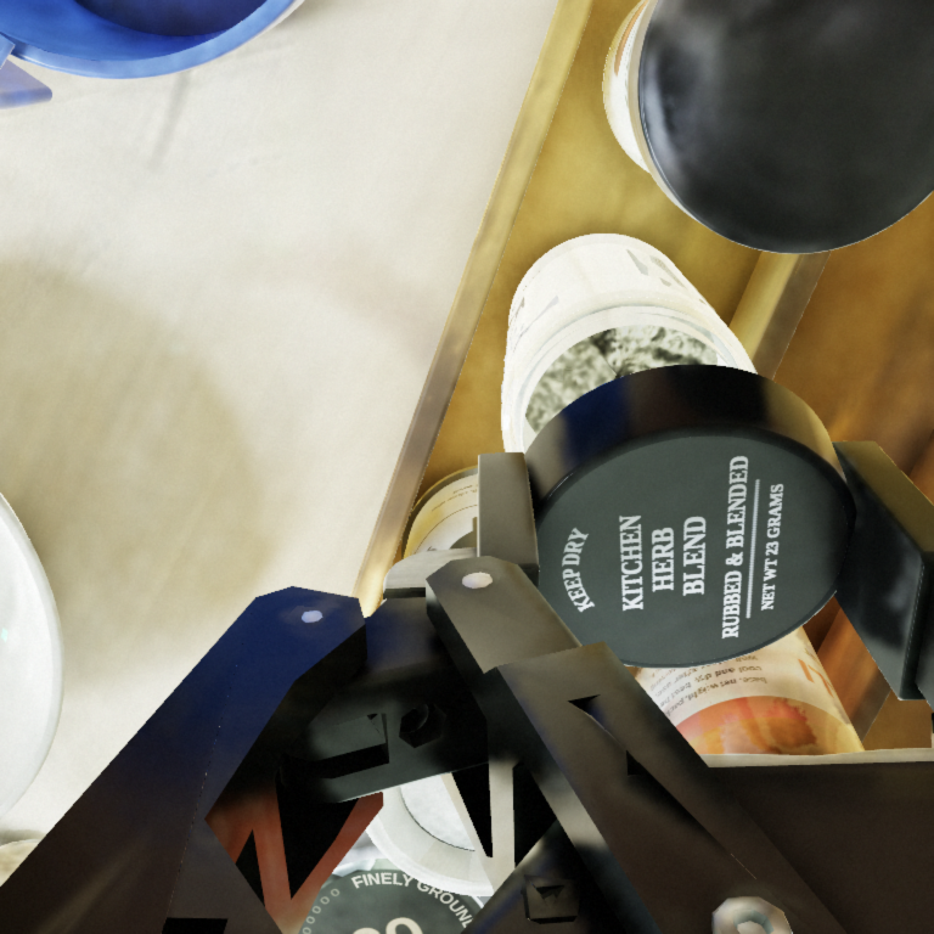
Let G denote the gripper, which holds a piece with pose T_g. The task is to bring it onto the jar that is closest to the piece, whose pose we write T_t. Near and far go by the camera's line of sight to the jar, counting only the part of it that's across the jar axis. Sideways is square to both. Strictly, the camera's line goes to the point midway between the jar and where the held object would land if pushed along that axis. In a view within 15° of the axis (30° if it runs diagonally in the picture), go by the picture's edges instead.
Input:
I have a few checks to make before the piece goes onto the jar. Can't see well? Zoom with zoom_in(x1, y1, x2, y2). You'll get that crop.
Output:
zoom_in(354, 130, 934, 710)
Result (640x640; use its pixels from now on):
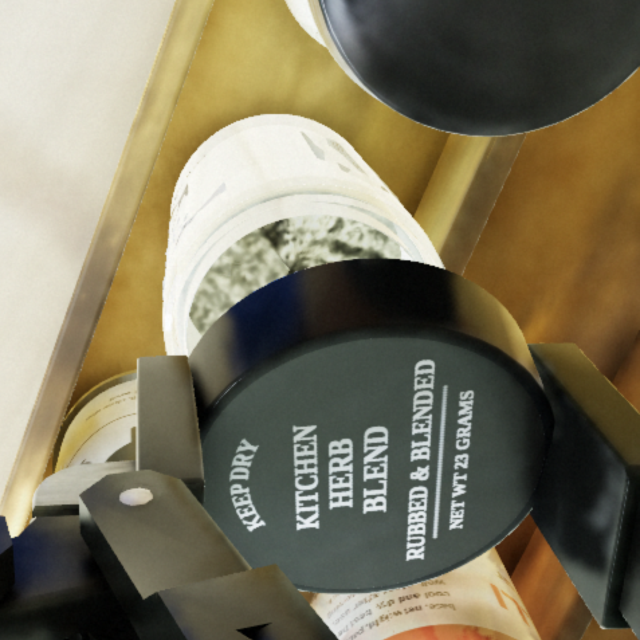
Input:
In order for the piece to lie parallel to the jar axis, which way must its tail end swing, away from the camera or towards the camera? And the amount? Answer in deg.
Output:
towards, 21°
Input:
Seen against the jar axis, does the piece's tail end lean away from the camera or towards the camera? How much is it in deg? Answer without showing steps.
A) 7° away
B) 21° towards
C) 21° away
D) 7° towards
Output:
C
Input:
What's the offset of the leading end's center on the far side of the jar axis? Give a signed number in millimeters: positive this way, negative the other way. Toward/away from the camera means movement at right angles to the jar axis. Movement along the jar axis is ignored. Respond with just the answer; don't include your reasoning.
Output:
3.3
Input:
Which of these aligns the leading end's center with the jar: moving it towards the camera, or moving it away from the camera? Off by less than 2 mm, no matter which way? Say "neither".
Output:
towards
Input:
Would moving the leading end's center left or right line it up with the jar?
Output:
left
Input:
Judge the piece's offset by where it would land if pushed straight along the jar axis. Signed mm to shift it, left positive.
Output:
2.4 mm
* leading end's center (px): (350, 403)
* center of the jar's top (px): (312, 341)
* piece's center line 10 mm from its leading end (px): (363, 452)
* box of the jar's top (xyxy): [172, 202, 455, 470]
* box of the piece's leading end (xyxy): [175, 256, 530, 525]
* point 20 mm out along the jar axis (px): (326, 384)
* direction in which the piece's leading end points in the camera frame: [-0.02, -0.63, 0.77]
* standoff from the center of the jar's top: 21.6 mm
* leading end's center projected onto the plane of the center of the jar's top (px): (333, 355)
